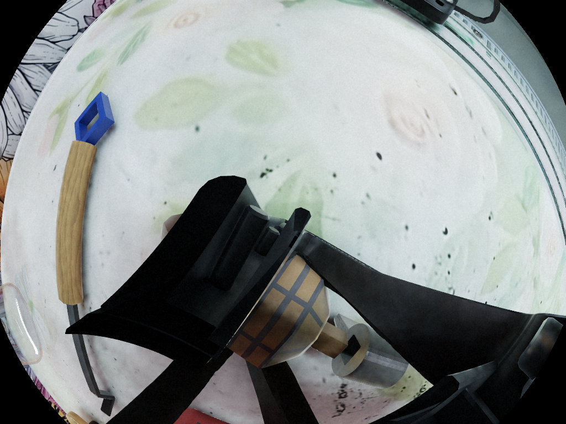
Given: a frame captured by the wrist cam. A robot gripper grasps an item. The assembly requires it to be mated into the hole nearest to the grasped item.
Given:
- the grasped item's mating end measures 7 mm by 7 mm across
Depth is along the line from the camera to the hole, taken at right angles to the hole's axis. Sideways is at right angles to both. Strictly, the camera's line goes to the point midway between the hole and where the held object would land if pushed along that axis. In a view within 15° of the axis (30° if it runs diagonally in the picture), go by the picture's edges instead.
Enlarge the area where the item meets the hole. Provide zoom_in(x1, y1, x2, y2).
zoom_in(260, 280, 390, 410)
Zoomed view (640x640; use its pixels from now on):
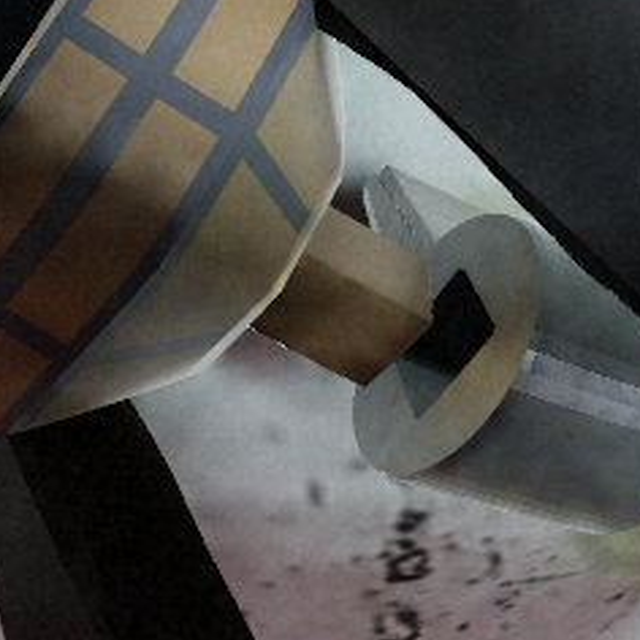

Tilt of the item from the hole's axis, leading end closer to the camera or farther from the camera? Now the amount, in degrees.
closer, 6°

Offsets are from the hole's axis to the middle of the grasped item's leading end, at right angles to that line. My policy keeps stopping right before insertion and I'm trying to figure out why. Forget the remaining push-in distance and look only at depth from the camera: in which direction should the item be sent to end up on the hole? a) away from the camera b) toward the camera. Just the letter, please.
b

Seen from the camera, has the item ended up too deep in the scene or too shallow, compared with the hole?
Too deep

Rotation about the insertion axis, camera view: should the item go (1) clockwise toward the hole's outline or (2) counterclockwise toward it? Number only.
2

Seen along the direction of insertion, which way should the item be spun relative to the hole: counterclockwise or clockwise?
It should be spun counterclockwise.

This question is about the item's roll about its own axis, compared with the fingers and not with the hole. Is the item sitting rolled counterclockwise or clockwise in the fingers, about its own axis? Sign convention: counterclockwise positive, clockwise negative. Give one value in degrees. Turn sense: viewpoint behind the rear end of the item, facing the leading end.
1

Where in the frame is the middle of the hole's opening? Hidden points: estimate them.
(440, 341)

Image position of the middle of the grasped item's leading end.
(399, 325)

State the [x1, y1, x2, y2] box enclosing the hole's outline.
[391, 264, 496, 422]

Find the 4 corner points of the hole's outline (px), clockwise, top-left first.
(462, 264), (496, 329), (416, 422), (391, 351)

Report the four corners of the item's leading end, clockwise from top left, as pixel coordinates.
(431, 260), (435, 322), (365, 391), (368, 327)

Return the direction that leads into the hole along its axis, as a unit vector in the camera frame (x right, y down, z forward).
[0.86, 0.51, -0.05]

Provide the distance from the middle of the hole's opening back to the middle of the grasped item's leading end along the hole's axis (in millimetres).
2.0 mm

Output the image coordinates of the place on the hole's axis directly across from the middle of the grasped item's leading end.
(416, 331)

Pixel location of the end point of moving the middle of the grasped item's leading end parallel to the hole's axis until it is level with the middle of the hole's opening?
(424, 335)

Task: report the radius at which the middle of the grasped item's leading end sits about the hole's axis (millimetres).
2.3 mm
